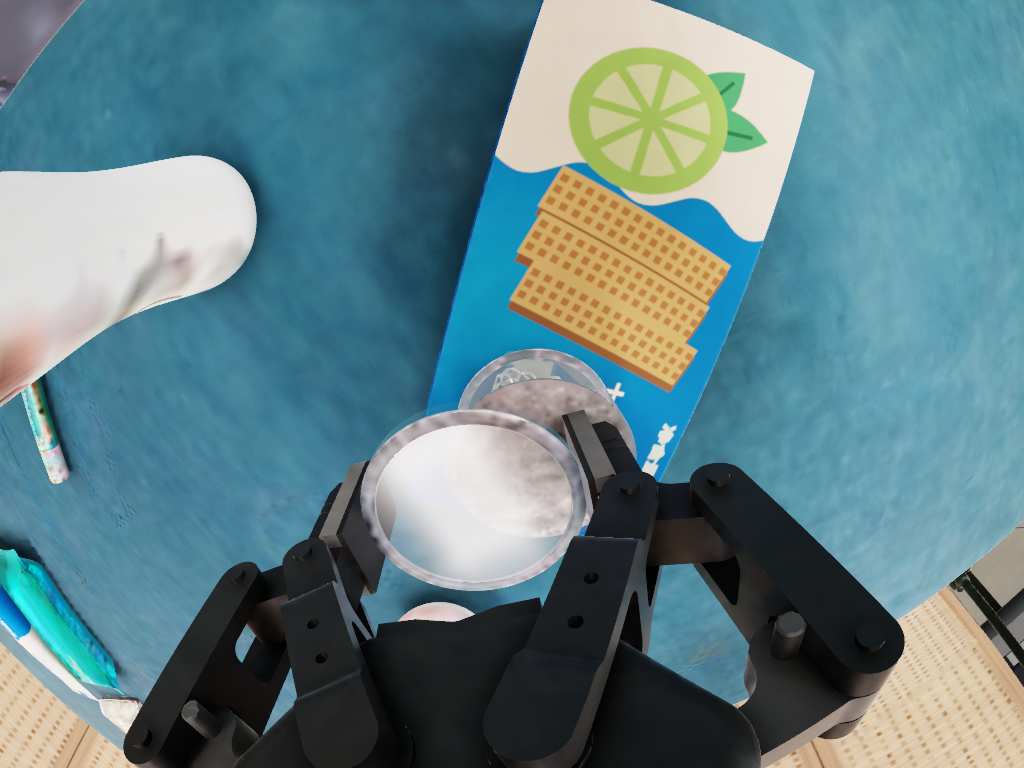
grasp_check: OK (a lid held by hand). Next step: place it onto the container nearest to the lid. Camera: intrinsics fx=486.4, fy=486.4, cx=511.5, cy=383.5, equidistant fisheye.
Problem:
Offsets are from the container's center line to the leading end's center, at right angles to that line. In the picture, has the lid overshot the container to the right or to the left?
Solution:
It has overshot to the left.
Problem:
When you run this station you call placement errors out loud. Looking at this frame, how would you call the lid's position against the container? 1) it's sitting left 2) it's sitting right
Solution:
1
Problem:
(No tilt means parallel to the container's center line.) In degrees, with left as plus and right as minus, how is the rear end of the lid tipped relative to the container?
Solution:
-3°
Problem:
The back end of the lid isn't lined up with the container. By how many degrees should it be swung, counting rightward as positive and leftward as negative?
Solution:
-3°
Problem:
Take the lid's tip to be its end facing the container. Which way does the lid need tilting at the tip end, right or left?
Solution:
Right
